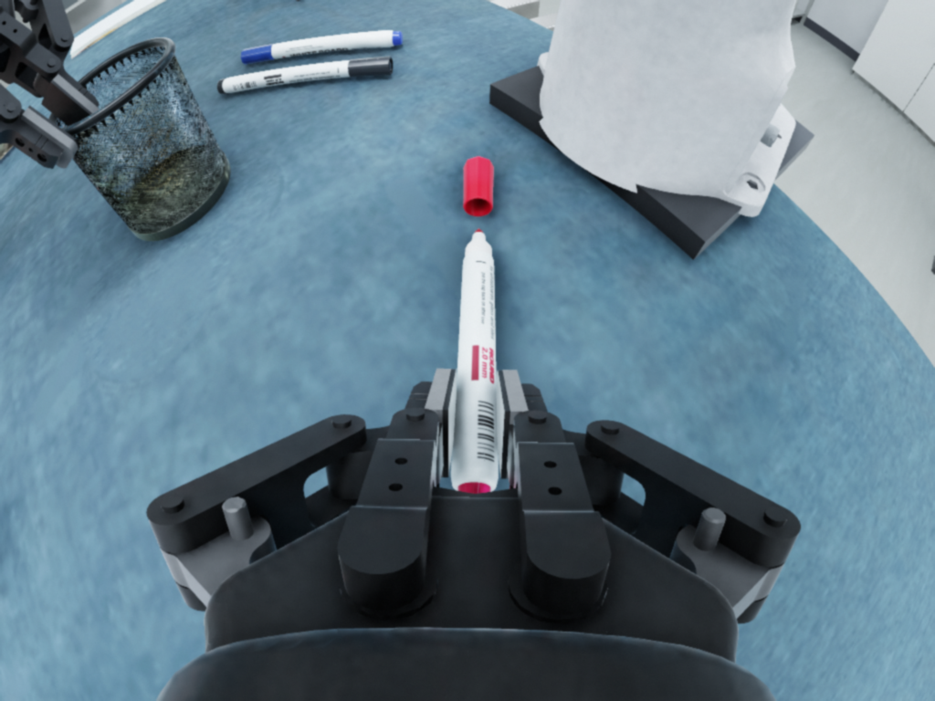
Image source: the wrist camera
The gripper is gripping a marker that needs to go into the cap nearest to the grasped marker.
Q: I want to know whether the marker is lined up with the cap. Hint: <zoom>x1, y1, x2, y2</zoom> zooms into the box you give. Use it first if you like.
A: <zoom>420, 190, 550, 320</zoom>
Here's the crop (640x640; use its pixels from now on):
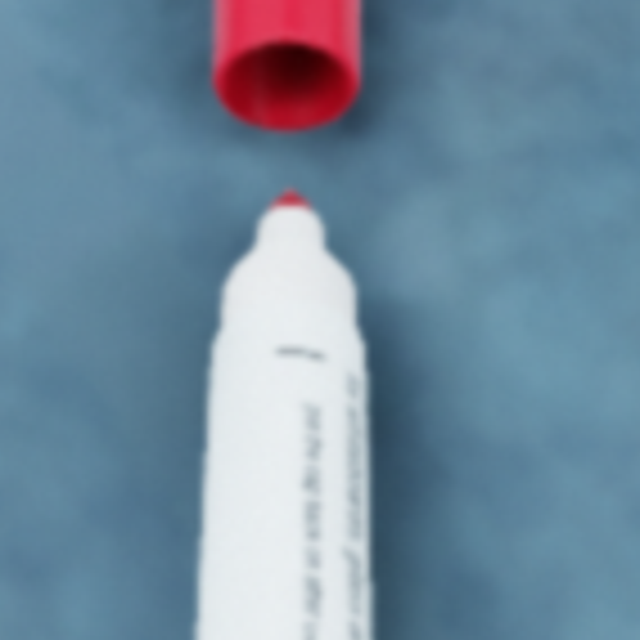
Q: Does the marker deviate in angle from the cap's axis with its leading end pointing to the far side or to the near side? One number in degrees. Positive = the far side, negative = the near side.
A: 14
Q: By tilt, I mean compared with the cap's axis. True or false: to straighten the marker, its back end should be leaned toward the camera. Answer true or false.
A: false
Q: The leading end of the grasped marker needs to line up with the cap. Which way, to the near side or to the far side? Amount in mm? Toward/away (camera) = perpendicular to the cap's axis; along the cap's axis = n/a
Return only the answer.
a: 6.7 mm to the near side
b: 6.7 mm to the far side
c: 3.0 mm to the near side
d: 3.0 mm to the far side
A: c
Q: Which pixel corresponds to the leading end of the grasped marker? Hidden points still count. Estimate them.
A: (290, 196)
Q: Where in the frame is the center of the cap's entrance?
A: (286, 85)
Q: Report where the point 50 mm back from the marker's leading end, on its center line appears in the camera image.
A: (285, 531)
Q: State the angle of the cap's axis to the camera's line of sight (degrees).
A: 47°
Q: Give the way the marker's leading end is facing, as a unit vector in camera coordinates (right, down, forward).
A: [0.03, -0.78, 0.63]
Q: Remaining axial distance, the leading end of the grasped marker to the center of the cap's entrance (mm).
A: 13.0 mm
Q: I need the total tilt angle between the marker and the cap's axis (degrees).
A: 14°
